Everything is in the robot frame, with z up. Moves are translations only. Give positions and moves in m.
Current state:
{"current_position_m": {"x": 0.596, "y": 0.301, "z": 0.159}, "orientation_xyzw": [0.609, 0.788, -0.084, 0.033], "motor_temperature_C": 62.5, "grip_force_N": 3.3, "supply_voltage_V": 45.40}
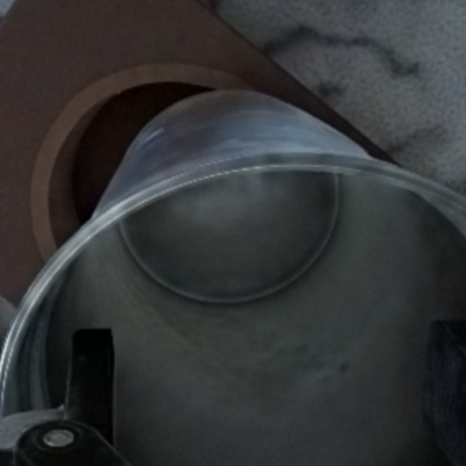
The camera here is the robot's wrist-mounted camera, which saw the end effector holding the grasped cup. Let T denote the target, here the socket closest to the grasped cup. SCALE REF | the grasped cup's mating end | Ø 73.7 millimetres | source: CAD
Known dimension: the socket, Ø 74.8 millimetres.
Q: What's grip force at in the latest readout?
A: 3.3 N

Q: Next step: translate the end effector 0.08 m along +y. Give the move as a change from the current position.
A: {"x": 0.000, "y": 0.080, "z": 0.000}
